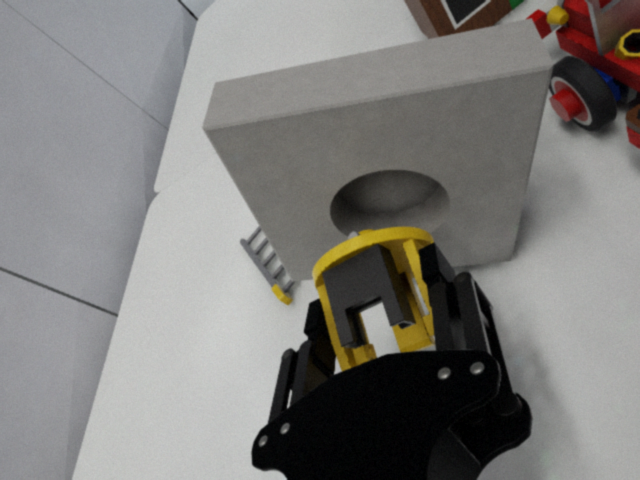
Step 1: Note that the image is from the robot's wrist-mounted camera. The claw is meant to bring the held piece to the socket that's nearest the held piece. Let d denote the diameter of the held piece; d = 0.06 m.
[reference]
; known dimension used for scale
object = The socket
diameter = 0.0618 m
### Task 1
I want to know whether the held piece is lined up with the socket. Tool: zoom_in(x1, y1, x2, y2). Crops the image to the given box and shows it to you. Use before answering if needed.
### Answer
zoom_in(210, 20, 520, 330)
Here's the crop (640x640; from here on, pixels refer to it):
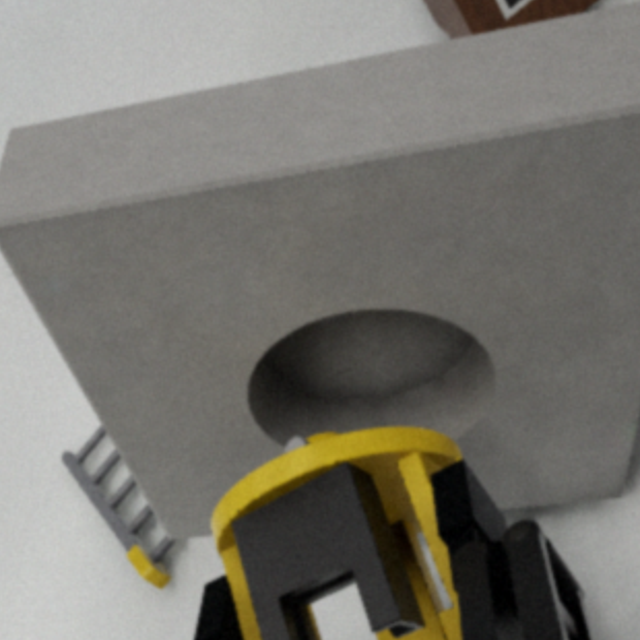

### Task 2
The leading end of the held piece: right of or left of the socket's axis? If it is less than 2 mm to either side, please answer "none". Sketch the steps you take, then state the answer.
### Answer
Leading end at (319, 445), socket at (369, 395)
Gap along the axis ≈ 16.8 mm
Pushed straight in, it lands at (317, 391)
Its miss has a component of 51.9 px left
Scale that way ≈ 3.99 px/mm
Offset = 51.9 / 3.99 = 13.0 mm
So: Left

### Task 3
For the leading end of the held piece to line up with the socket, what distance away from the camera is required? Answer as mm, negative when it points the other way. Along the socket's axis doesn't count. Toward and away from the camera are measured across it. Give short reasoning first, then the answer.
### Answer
Leading end at (319, 445), socket at (369, 395)
Gap along the axis ≈ 16.8 mm
Pushed straight in, it lands at (317, 391)
Its miss has a component of 7.4 px closer to the camera
Scale that way ≈ 2.5 px/mm
Offset = 7.4 / 2.5 = 3.0 mm
So: 3.0

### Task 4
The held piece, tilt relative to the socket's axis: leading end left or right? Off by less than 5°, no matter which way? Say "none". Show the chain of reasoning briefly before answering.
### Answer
Leading end at (319, 445)
30 mm back along its center line: (356, 558)
If it were straight, that would be at (322, 555)
The difference has a component of 33.4 px right
At about 4.51 px/mm, that's 33.4 / 4.51 = 7.4 mm
Its tail end leans asin(7.4 / 30) = 14° that way, so its leading end points left
So: Left

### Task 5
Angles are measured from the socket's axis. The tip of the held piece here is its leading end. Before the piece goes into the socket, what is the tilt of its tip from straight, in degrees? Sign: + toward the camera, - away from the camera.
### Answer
+8°

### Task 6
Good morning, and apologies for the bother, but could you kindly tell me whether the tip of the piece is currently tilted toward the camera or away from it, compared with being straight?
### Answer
Toward
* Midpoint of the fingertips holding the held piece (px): (346, 557)
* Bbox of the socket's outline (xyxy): [247, 309, 495, 464]
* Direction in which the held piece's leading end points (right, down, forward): [-0.23, -0.85, 0.47]
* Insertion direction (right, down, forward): [0.03, -0.82, 0.58]
